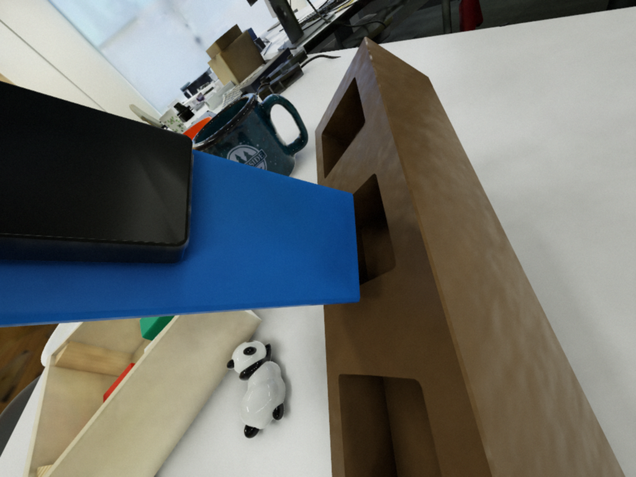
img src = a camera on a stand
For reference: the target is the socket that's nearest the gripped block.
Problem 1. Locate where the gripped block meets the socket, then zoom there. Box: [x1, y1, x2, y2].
[170, 40, 560, 430]
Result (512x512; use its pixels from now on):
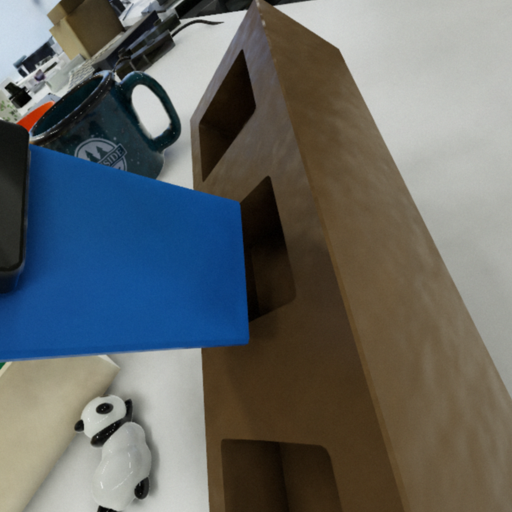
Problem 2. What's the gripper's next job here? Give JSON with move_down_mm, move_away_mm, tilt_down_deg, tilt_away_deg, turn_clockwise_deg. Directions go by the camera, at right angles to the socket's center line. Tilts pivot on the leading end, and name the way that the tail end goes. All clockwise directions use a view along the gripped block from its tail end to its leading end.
{"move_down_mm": -6.2, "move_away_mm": 4.2, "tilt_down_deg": -4, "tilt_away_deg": 9, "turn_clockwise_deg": -14}
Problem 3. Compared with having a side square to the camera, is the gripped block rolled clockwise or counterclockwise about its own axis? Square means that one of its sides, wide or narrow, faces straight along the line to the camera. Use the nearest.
Counterclockwise
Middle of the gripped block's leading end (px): (203, 278)
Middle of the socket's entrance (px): (239, 260)
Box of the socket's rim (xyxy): [206, 170, 297, 340]
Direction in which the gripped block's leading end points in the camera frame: [0.84, 0.10, 0.53]
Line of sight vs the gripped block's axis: 56 deg
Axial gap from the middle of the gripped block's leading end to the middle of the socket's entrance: 11.6 mm
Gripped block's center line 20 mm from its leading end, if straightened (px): (120, 263)
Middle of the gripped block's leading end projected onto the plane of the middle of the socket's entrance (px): (244, 285)
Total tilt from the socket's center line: 9 deg
